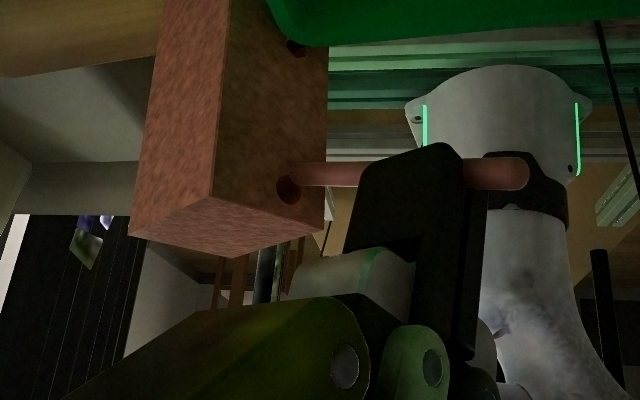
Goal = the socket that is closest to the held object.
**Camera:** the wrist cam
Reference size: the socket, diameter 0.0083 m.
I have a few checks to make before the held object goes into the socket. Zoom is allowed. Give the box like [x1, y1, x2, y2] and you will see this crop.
[270, 100, 410, 240]
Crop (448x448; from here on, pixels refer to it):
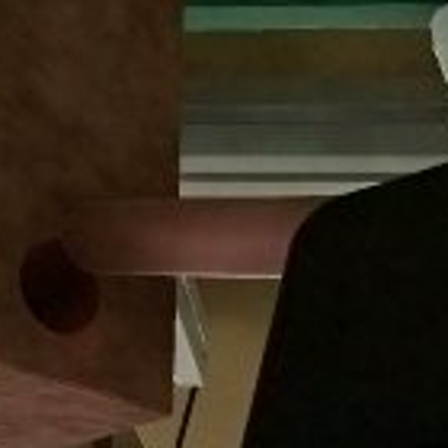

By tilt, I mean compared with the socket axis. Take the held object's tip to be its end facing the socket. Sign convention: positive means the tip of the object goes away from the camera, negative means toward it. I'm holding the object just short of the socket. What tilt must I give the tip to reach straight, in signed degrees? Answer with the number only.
-8

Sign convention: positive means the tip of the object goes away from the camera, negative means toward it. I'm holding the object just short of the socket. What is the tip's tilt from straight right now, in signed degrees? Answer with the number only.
8
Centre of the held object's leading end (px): [83, 237]
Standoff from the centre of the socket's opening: 1.3 mm

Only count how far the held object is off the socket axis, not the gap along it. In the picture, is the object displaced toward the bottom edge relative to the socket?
No

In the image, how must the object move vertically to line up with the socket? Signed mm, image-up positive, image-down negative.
-3.0 mm
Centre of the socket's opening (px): [60, 286]
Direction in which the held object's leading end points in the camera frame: [-0.64, -0.03, 0.76]
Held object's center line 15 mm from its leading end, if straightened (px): [206, 183]

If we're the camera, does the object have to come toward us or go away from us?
toward us

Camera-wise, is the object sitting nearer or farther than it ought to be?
farther
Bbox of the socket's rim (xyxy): [20, 238, 98, 335]
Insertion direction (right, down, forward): [-0.66, 0.25, 0.71]

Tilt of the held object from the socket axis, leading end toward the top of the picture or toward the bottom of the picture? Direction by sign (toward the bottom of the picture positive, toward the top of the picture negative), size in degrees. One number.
-14
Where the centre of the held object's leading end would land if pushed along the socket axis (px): [72, 242]
